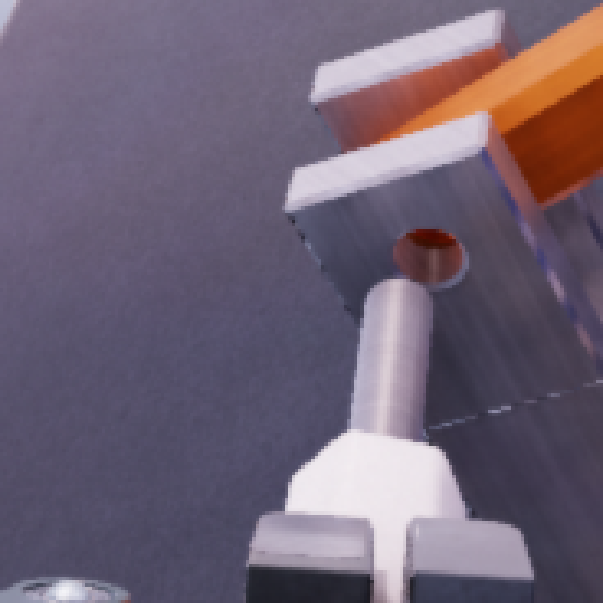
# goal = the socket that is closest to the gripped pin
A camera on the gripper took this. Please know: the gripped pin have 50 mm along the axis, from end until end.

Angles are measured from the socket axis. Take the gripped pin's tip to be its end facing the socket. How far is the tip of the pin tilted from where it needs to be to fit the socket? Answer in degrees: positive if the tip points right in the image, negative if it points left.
-2°
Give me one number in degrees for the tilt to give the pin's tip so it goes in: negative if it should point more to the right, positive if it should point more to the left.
-2°
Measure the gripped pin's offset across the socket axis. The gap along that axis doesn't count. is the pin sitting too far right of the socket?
no
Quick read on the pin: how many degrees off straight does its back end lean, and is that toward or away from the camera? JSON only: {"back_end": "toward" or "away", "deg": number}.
{"back_end": "toward", "deg": 8}
